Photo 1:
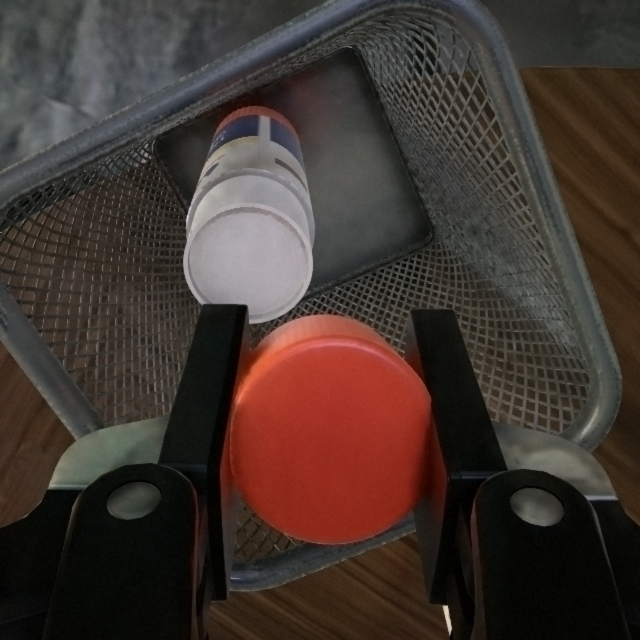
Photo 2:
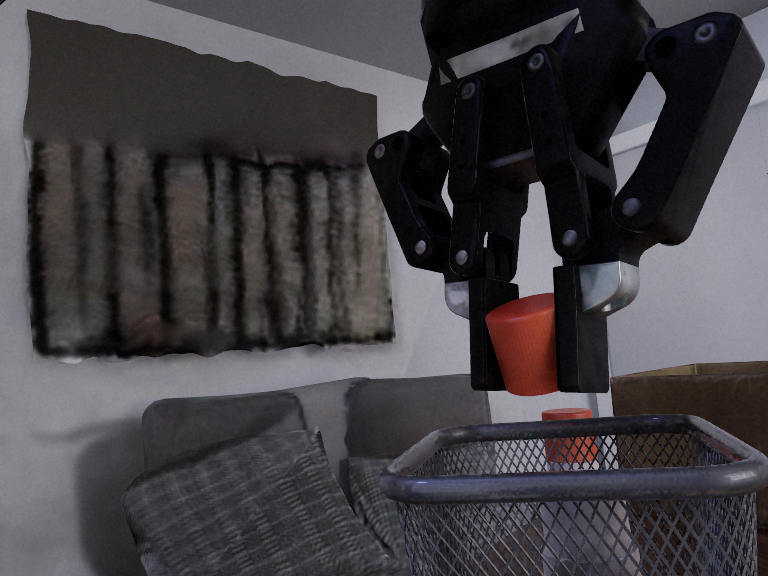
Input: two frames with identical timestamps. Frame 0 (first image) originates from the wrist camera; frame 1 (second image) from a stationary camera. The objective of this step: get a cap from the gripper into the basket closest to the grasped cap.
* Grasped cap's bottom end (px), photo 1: (323, 399)
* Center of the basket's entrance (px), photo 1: (314, 340)
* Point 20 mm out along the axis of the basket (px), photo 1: (318, 398)
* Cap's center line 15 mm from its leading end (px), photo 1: (329, 422)
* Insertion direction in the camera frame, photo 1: [-0.04, -0.43, 0.90]
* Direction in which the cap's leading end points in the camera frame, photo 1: [-0.05, -0.10, 0.99]
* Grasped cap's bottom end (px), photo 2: (546, 378)
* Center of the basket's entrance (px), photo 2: (555, 442)
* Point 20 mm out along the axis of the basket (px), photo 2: (548, 379)
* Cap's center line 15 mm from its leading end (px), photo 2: (533, 335)
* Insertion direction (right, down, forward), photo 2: [0.08, 0.99, -0.12]
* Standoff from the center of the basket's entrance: 20.2 mm
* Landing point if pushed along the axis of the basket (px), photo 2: (553, 441)
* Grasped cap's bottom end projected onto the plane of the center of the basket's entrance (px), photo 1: (318, 340)
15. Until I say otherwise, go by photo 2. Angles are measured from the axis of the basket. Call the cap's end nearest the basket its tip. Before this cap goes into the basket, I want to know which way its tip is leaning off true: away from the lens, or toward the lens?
Away from the lens
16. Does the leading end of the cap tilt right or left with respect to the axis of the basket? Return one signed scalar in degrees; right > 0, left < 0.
9
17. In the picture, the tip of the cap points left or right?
right
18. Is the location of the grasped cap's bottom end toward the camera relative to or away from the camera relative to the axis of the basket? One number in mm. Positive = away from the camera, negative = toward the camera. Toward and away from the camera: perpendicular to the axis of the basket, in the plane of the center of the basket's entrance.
0.4
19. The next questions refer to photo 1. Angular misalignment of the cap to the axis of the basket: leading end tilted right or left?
Left
